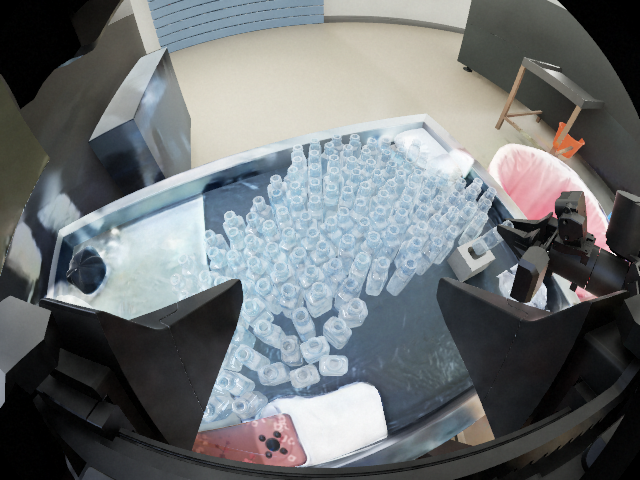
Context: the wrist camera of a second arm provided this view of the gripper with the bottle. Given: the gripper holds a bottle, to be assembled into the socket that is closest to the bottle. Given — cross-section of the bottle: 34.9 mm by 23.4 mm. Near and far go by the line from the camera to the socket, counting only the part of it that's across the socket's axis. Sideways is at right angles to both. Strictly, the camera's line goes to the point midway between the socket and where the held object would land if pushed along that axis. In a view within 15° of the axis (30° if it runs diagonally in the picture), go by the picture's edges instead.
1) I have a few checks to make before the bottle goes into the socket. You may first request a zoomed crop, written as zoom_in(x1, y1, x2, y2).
zoom_in(440, 180, 540, 280)
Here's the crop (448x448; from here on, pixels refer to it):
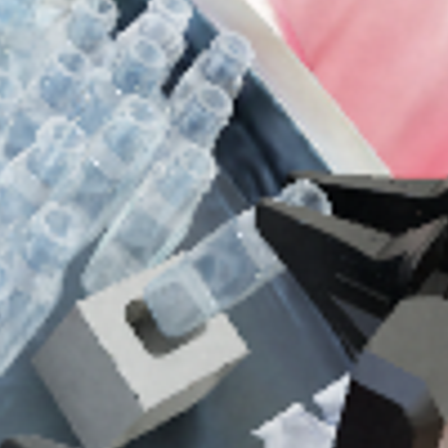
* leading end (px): [179, 302]
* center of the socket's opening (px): [166, 318]
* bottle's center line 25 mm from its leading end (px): [217, 275]
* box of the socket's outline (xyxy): [124, 282, 207, 356]
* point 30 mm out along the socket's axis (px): [204, 276]
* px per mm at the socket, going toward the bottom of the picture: 2.6
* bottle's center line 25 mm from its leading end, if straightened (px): [210, 266]
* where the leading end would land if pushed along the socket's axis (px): [173, 309]
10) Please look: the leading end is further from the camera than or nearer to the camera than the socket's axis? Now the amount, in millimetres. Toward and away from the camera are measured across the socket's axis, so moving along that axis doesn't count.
Unclear from this view: probably between 1.0 mm nearer and 9.0 mm further. I'd look again from closer, or from another side.
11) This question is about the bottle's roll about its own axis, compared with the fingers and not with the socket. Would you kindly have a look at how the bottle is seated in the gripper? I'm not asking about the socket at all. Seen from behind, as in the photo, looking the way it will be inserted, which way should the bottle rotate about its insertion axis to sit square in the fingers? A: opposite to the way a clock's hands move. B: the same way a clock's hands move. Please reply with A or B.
A
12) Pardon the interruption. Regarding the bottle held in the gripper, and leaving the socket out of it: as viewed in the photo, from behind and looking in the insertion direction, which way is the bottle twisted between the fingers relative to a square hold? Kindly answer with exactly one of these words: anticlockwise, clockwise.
clockwise
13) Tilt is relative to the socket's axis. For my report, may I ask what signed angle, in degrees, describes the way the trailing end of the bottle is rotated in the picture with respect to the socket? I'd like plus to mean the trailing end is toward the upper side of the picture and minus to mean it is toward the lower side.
-9°
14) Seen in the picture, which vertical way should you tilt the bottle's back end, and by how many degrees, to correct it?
Up, 9°
